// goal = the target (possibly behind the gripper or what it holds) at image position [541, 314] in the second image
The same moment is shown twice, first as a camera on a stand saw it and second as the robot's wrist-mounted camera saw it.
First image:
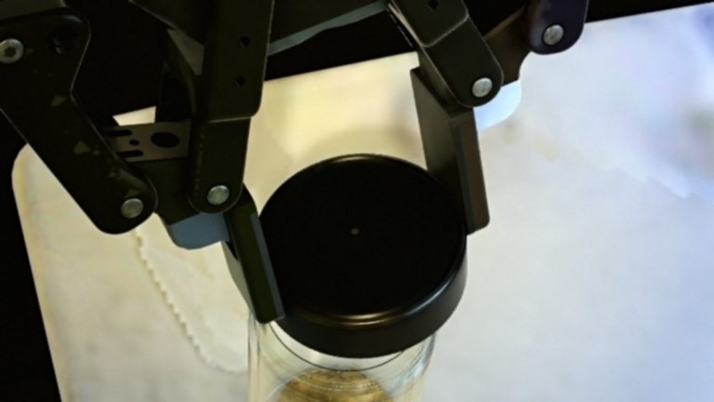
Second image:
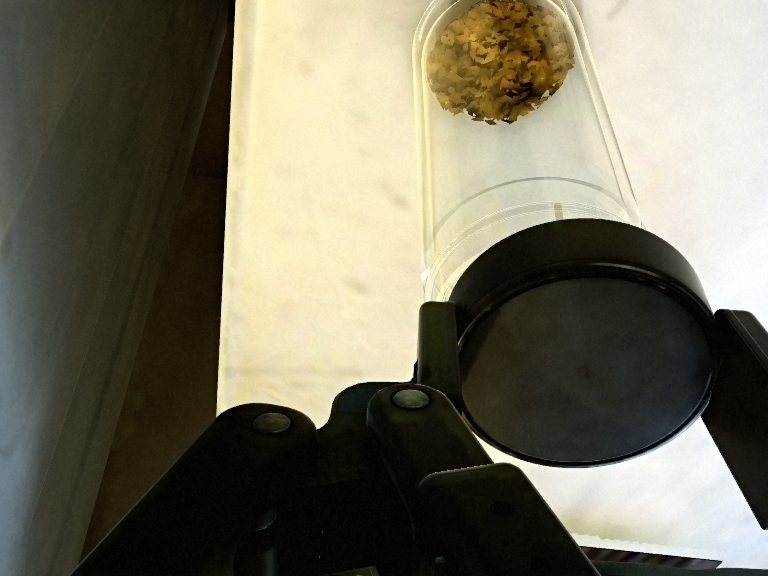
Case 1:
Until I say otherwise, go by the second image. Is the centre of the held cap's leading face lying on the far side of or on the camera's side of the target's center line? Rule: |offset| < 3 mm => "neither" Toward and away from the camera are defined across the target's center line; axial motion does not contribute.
neither
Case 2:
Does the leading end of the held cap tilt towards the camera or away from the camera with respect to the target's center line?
away
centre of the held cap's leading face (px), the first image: (362, 270)
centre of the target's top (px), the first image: (345, 292)
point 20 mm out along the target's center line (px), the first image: (347, 254)
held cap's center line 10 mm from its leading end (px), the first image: (360, 246)
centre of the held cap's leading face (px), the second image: (572, 327)
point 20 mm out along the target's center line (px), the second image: (553, 394)
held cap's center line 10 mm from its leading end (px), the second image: (579, 360)
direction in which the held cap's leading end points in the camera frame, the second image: [0.05, -0.59, 0.81]
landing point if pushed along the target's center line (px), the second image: (569, 309)
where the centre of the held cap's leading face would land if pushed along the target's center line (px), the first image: (362, 278)
